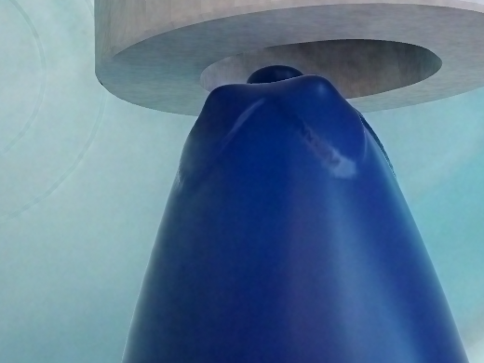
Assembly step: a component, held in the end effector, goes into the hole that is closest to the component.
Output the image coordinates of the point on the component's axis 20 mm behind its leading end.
(286,240)
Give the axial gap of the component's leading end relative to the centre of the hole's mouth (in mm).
0.4 mm
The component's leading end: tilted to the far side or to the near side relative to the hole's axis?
far side
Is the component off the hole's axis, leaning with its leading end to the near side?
no
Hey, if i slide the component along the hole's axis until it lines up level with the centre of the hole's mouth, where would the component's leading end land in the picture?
(275,70)
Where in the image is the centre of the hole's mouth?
(320,75)
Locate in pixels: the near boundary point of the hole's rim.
(322,40)
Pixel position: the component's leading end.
(275,73)
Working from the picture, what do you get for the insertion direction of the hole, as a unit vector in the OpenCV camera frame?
[-0.08, -0.97, 0.22]
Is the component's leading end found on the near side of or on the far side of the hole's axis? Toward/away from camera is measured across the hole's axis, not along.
near side
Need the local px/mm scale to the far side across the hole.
2.0
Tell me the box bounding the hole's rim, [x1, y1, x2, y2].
[199, 39, 442, 102]
